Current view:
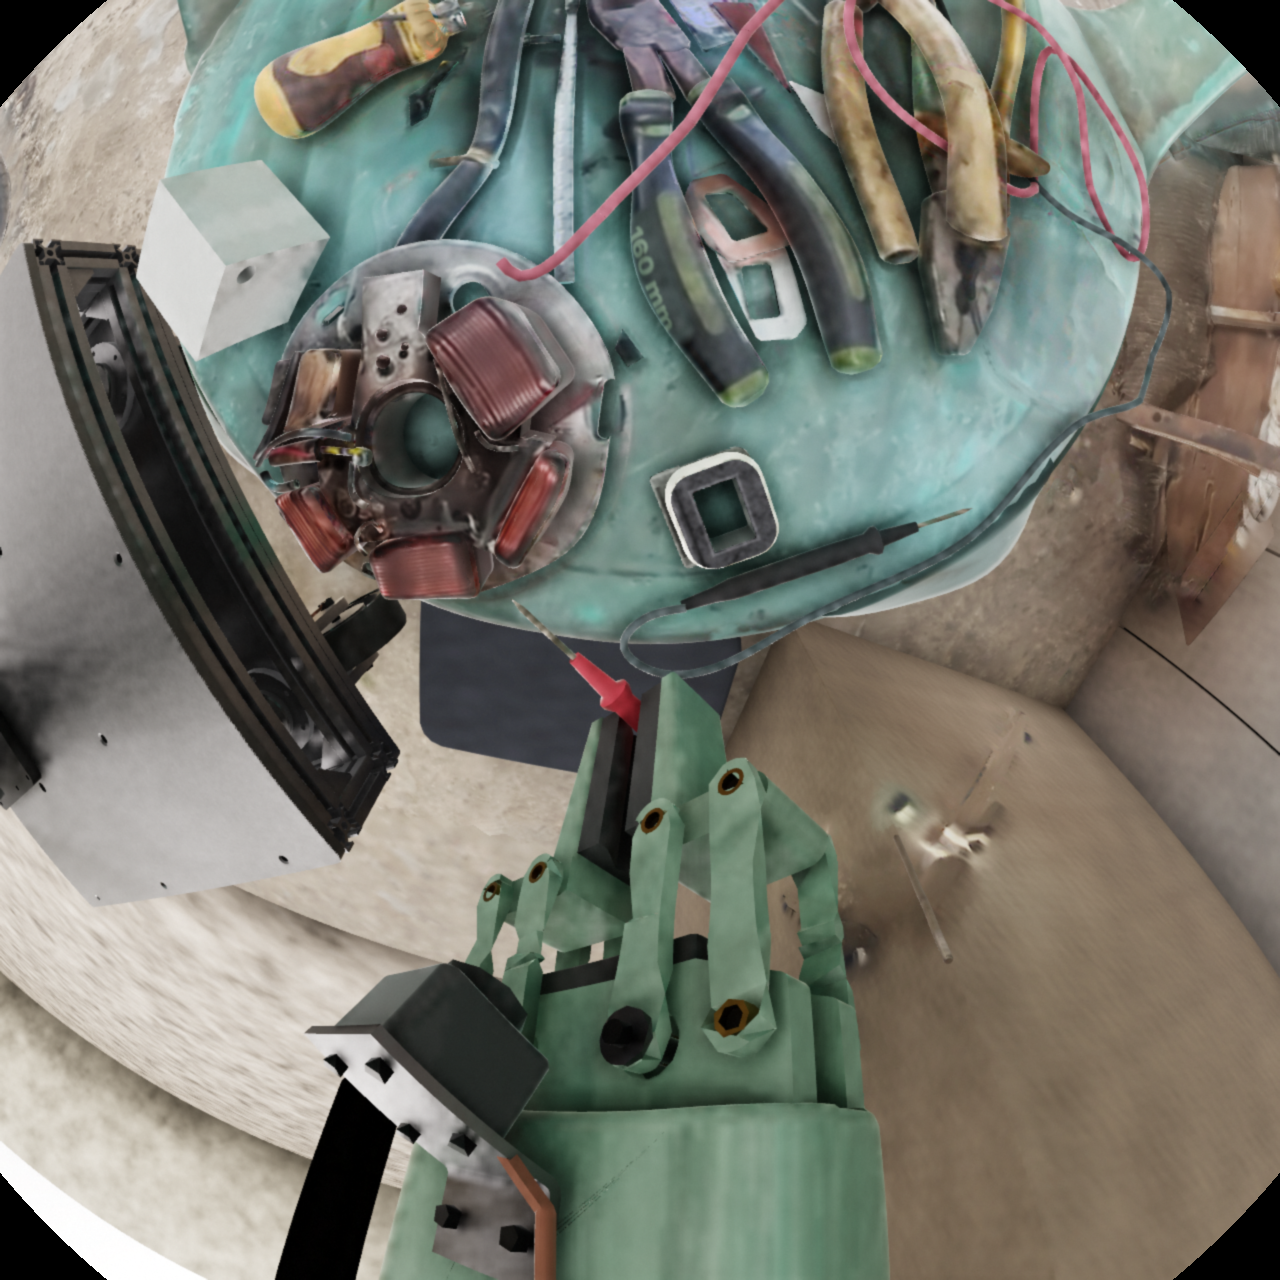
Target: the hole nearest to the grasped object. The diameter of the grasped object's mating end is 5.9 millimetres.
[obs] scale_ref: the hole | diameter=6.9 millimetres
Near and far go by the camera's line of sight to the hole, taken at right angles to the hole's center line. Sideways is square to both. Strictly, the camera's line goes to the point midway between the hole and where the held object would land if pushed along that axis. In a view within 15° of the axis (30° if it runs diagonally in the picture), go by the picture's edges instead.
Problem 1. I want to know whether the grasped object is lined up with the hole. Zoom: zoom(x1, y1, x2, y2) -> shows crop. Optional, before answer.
zoom(0, 120, 660, 780)
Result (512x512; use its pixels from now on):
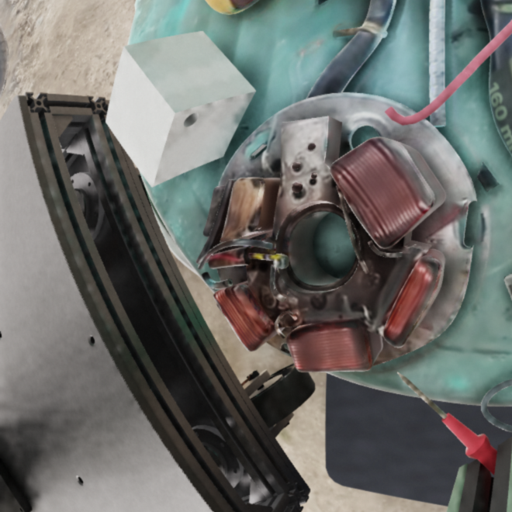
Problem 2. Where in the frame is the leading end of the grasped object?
(396, 371)
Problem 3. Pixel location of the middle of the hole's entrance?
(191, 120)
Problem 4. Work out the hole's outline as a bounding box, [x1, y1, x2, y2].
[183, 112, 198, 126]
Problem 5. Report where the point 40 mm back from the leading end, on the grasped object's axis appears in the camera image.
(476, 445)
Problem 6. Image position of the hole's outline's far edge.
(193, 123)
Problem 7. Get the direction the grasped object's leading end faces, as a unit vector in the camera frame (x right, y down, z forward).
[-0.67, -0.66, -0.35]
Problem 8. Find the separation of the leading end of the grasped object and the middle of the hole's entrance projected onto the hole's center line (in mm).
126.5 mm
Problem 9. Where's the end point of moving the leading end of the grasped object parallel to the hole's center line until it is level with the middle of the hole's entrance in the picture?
(180, 117)
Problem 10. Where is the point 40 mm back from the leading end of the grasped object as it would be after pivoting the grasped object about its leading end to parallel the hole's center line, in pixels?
(470, 451)
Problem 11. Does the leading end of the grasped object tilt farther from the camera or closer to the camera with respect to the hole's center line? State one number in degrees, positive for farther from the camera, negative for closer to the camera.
0
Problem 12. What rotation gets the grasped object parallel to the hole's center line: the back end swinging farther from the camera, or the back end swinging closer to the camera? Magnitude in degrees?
0°
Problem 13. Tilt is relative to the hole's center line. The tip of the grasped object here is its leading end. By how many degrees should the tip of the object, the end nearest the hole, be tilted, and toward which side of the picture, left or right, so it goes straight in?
5° to the right
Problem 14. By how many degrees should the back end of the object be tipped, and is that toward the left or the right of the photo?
5°, toward the left.
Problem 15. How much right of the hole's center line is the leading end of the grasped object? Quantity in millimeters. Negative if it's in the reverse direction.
-2.5
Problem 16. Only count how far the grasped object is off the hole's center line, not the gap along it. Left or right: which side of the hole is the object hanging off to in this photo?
left
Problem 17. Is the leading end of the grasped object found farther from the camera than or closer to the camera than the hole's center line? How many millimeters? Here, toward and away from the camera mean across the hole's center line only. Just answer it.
closer, 6.9 mm
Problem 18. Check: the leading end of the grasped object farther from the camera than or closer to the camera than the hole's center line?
closer
